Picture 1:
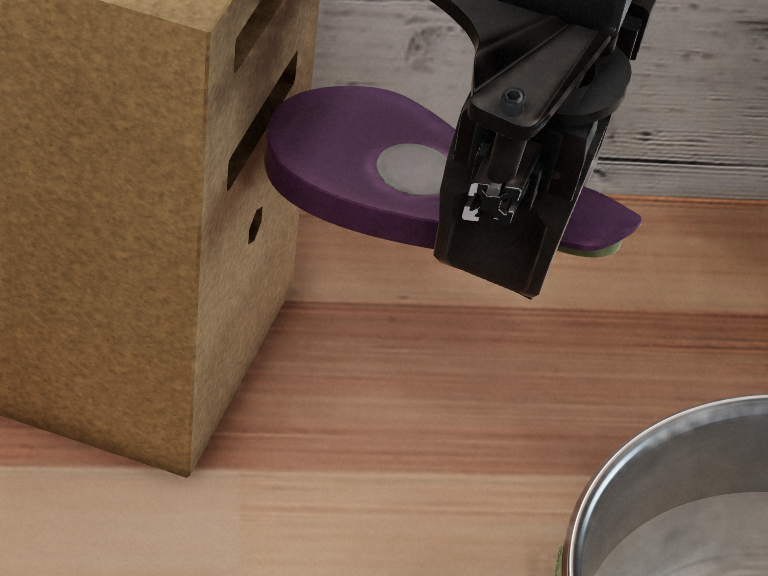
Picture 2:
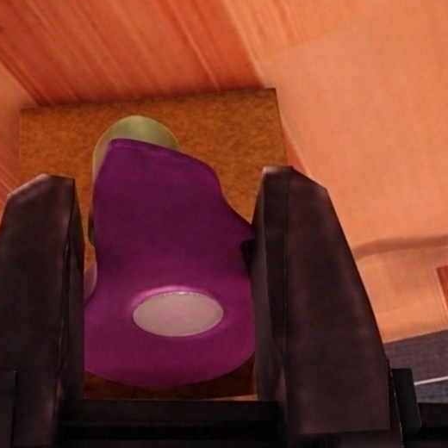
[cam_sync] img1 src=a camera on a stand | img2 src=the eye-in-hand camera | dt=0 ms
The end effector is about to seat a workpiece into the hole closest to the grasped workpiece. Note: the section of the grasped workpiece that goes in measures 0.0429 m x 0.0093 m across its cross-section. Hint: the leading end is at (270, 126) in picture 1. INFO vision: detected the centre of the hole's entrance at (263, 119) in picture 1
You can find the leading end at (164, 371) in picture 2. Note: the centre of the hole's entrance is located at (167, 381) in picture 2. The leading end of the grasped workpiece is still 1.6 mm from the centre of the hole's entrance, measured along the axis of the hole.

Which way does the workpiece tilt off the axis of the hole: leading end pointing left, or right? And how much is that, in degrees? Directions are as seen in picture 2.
right, 1 deg
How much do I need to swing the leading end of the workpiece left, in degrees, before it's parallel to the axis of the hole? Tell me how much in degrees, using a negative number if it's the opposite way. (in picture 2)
1
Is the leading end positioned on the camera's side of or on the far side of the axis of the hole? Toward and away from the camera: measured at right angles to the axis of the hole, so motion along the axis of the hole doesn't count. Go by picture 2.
far side
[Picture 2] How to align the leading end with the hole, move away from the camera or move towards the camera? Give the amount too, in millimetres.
towards, 2.2 mm
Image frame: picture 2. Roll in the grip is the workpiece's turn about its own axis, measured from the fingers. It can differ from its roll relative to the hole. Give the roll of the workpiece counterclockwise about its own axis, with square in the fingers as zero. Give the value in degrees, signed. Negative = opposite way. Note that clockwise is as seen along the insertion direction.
0
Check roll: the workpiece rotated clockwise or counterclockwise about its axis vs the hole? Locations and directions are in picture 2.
clockwise
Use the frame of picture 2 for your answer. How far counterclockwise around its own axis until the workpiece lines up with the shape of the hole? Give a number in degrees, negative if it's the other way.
2
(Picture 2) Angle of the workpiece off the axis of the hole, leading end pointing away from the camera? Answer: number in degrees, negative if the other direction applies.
-1
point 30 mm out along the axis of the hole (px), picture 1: (386, 156)
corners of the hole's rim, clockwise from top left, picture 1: (298, 47), (295, 82), (226, 194), (228, 160)
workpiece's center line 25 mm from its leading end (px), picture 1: (372, 158)
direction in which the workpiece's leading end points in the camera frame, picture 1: [-0.95, -0.30, 0.14]
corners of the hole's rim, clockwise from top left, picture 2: (76, 368), (256, 355), (261, 395), (77, 408)
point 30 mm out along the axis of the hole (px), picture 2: (164, 327)
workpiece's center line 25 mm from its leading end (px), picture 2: (159, 323)
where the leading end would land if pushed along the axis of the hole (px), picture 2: (164, 373)
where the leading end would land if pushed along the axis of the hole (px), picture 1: (263, 124)
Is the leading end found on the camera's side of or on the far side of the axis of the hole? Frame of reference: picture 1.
far side
